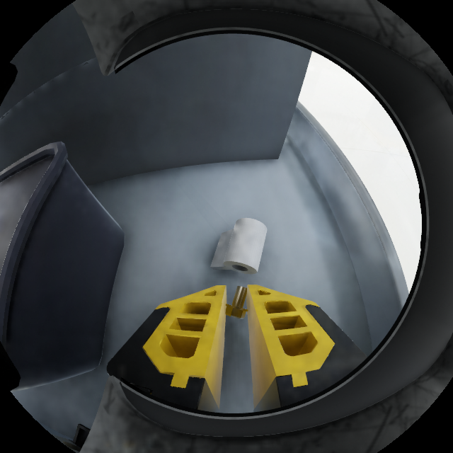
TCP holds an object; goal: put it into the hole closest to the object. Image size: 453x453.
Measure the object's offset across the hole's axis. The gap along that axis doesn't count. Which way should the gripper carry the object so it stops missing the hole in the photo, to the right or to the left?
It should carry it to the left.
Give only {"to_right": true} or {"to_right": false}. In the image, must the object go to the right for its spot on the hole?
{"to_right": false}
